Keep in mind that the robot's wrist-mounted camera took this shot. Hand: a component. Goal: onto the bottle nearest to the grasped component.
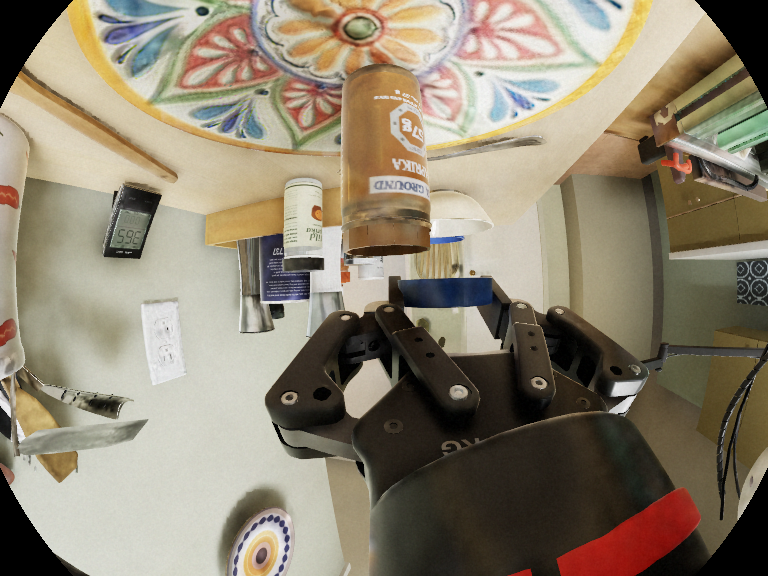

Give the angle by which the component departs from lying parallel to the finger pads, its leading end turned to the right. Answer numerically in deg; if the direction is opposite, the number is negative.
-1

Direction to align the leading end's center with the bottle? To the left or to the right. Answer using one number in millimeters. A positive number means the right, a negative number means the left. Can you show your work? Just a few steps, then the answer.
Leading end at (445, 278), bottle at (387, 251)
Gap along the axis ≈ 14.9 mm
Pushed straight on, it lands at (443, 251)
Its miss has a component of 56.3 px to the right
Scale that way ≈ 1.92 px/mm
Offset = 56.3 / 1.92 = 29.3 mm
So: -29.3
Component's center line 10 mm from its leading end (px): (445, 297)
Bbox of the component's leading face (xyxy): [397, 277, 492, 280]
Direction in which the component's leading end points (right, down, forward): [-0.03, -1.00, -0.01]
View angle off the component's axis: 89°
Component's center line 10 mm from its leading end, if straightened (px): (445, 297)
